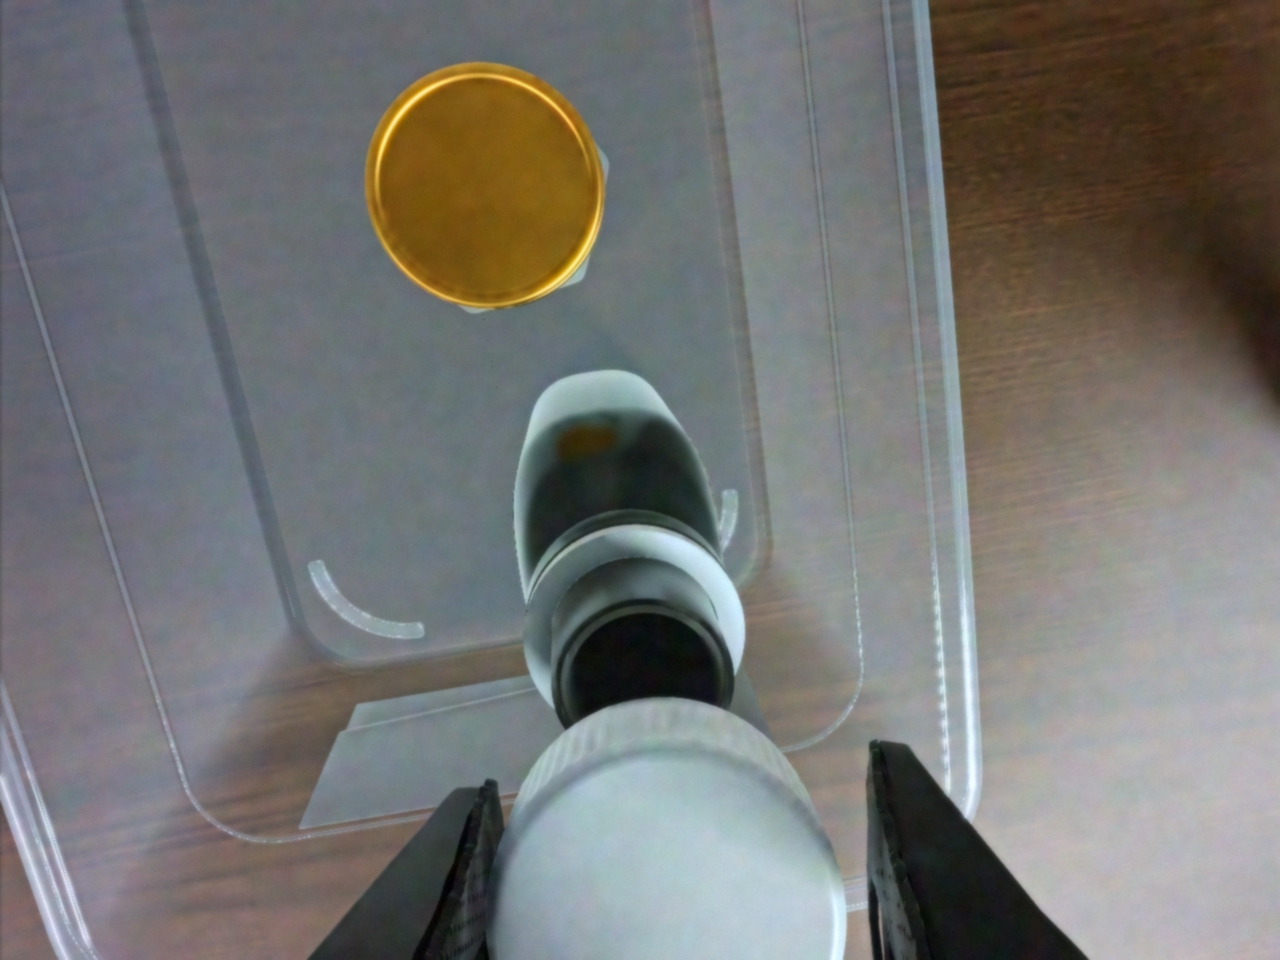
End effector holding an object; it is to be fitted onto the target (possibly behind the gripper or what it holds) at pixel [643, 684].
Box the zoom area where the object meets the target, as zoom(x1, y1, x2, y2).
zoom(440, 410, 990, 960)
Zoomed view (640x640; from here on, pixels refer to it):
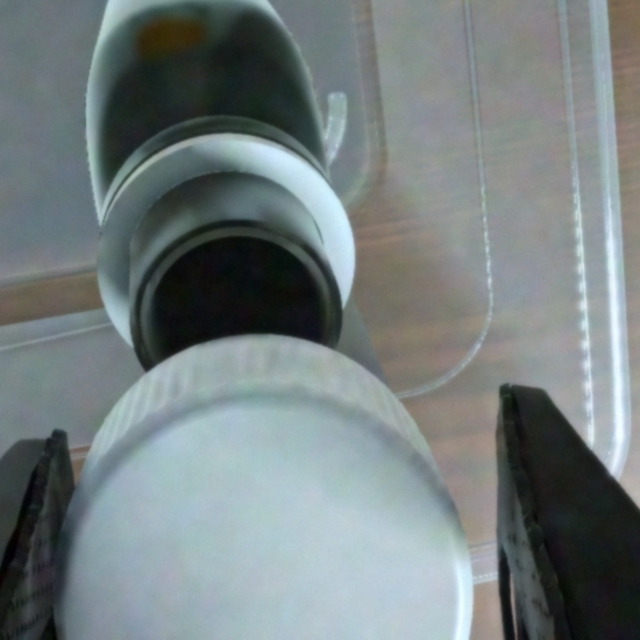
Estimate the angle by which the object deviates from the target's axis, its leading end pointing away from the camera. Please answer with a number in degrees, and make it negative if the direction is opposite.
+14
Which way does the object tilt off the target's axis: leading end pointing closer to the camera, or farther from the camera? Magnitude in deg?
14° farther
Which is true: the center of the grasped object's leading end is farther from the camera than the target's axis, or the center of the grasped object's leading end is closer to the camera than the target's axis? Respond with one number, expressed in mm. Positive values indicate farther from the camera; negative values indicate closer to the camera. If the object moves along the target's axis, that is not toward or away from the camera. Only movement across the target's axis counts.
+5.8
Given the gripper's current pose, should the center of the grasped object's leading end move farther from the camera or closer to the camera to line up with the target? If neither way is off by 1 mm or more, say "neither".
Closer
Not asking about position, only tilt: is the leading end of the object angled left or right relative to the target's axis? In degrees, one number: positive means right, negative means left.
+2
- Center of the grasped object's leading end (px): (259, 514)
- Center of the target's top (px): (236, 318)
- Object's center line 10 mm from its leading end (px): (261, 563)
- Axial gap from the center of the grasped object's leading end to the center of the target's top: 25.6 mm
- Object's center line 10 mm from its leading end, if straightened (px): (271, 592)
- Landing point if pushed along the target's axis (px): (235, 371)
